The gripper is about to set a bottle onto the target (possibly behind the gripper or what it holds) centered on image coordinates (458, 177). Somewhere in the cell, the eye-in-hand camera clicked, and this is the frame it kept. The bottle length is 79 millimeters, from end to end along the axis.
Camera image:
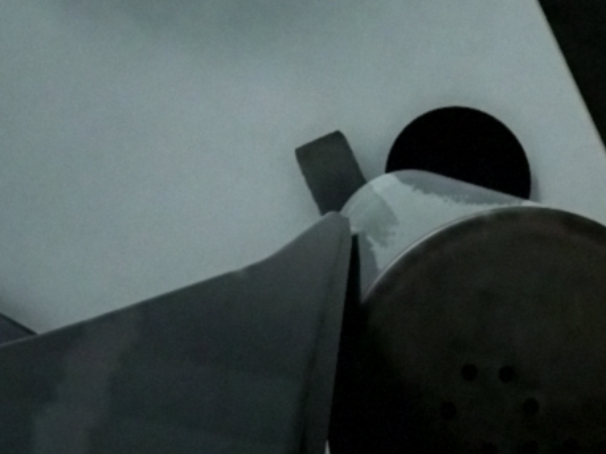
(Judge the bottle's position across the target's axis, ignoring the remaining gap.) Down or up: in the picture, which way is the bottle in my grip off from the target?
down
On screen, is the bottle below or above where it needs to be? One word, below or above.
below
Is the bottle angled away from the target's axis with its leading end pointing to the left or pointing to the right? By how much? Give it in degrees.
left, 1.4°
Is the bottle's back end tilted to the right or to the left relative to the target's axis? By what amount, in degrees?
right, 1.4°
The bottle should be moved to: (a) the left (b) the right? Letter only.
b
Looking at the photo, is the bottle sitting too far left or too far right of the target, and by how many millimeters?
Too far left, 11.6 mm
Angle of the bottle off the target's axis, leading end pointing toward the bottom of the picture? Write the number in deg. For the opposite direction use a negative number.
-12.3
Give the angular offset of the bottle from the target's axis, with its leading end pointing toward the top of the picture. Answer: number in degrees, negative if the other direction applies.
12.3
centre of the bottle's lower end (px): (410, 250)
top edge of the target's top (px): (457, 105)
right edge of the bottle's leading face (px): (489, 250)
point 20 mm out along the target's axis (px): (476, 160)
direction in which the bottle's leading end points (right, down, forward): [-0.12, 0.03, 0.99]
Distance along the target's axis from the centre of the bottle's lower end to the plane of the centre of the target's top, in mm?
Hard to tell from nearly end-on: roughly 1 to 16 mm. A side view would settle it.
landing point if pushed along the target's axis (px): (406, 252)
